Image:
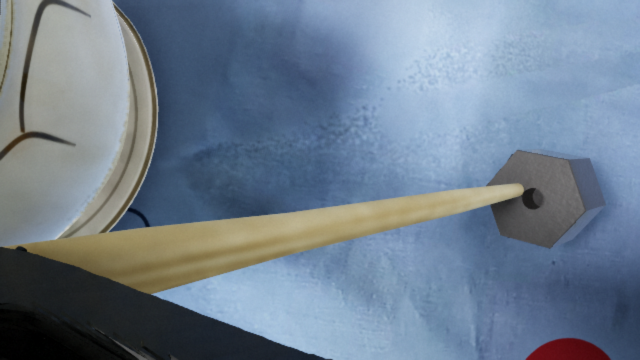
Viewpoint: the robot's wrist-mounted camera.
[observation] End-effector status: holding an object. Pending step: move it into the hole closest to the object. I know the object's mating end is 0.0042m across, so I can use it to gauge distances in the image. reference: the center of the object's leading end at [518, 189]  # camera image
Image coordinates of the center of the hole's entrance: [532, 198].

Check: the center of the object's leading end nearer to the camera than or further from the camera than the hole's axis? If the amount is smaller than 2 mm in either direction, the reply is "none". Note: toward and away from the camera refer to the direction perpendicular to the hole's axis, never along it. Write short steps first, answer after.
Leading end at [518, 189], hole at [532, 198]
Gap along the axis ≈ 0.7 mm
Pushed straight in, it lands at [519, 189]
Its miss has a component of 11.1 px further from the camera
Scale that way ≈ 3.26 px/mm
Offset = 11.1 / 3.26 = 3.4 mm
Answer: Further
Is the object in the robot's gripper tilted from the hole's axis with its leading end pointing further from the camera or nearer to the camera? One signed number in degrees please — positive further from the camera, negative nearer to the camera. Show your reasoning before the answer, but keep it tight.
If it were straight, the object would be seen about 19° from end-on
It's seen about 17° from end-on
Its rear end leans 19 - 17 = 2° nearer to the camera, so its leading end points further from the camera
Answer: 2
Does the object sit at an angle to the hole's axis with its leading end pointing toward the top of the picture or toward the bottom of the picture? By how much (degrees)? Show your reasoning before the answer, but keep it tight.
Leading end at [518, 189]
50 mm back along its center line: [457, 201]
If it were straight, that would be at [450, 200]
The difference has a component of 1.9 px toward the bottom of the picture
At about 4.12 px/mm, that's 1.9 / 4.12 = 0.5 mm
Its rear end leans asin(0.5 / 50) = 1° that way, so its leading end points toward the top of the picture
Answer: Up, 1 degree
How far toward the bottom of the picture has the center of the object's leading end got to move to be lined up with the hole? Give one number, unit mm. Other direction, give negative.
3.5
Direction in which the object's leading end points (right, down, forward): [0.54, -0.05, 0.84]
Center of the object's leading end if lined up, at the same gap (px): [532, 198]
